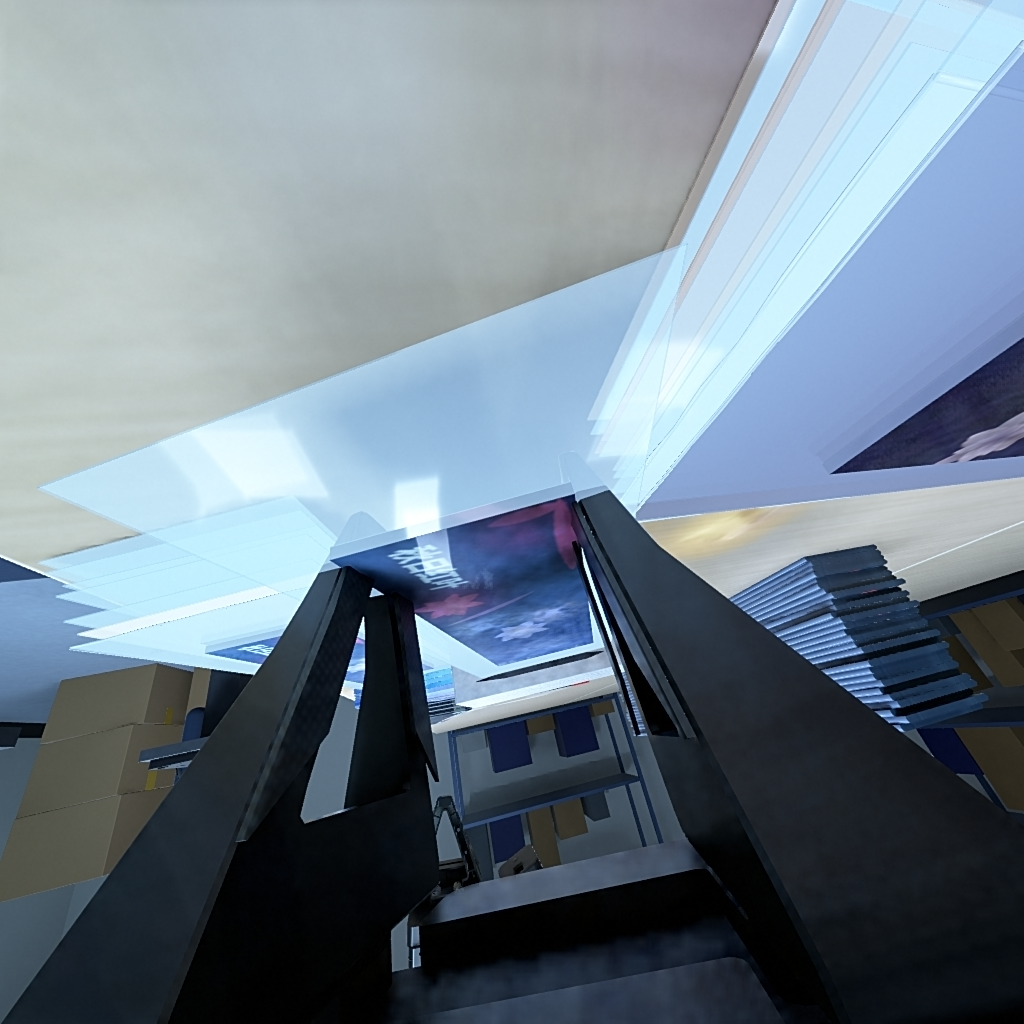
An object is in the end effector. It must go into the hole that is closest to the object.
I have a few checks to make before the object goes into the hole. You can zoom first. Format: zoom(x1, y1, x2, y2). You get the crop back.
zoom(190, 180, 820, 810)
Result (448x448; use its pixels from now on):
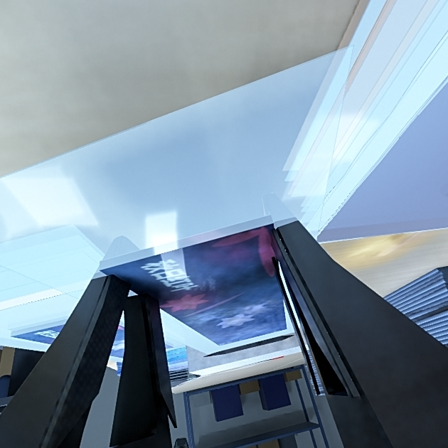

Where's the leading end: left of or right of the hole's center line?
right
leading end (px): [252, 342]
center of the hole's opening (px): [249, 345]
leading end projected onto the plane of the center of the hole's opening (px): [252, 344]

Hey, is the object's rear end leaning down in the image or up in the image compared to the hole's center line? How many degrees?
1° up
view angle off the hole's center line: 7°
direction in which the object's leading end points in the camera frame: [0.19, 0.49, 0.85]

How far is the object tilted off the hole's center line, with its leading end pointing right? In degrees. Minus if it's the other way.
6

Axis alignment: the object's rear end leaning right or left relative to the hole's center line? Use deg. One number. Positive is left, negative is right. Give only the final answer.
6
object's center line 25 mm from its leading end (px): [248, 337]

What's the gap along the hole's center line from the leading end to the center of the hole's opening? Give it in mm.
Hard to tell from nearly end-on: roughly 0 to 18 mm. A look from the side would help.
